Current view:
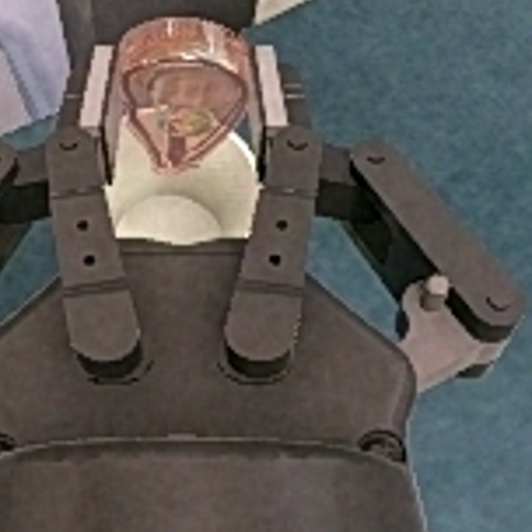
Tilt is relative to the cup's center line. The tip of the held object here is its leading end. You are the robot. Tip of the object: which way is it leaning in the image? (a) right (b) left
b
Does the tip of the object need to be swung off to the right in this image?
Yes.
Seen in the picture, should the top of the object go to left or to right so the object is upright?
left
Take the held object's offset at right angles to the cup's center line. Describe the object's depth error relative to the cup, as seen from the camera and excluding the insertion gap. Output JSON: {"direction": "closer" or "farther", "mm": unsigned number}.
{"direction": "farther", "mm": 5.4}
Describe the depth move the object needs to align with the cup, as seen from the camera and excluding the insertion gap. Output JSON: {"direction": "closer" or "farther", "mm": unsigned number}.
{"direction": "closer", "mm": 5.4}
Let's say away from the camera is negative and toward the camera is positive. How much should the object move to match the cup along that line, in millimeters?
+5.4 mm
